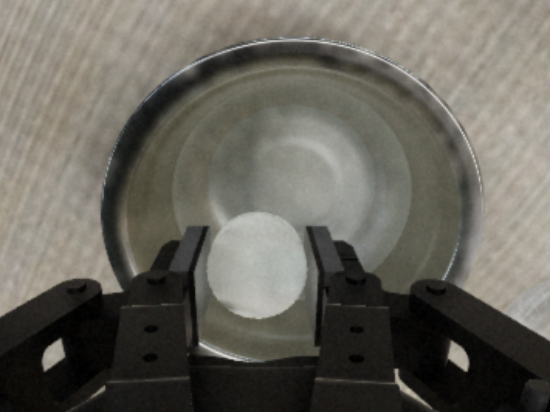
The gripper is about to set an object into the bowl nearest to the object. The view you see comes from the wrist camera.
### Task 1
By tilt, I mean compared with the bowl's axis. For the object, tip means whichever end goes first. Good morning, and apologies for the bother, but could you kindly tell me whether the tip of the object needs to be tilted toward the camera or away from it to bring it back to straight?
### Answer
Toward
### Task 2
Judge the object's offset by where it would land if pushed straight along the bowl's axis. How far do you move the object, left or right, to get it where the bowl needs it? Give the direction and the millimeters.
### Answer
12.1 mm right
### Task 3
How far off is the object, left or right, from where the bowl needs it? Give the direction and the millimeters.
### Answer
12.1 mm left
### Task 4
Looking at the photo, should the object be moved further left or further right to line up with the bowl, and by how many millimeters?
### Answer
Further right, 12.1 mm
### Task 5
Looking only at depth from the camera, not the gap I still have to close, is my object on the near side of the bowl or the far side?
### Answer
It's on the far side.
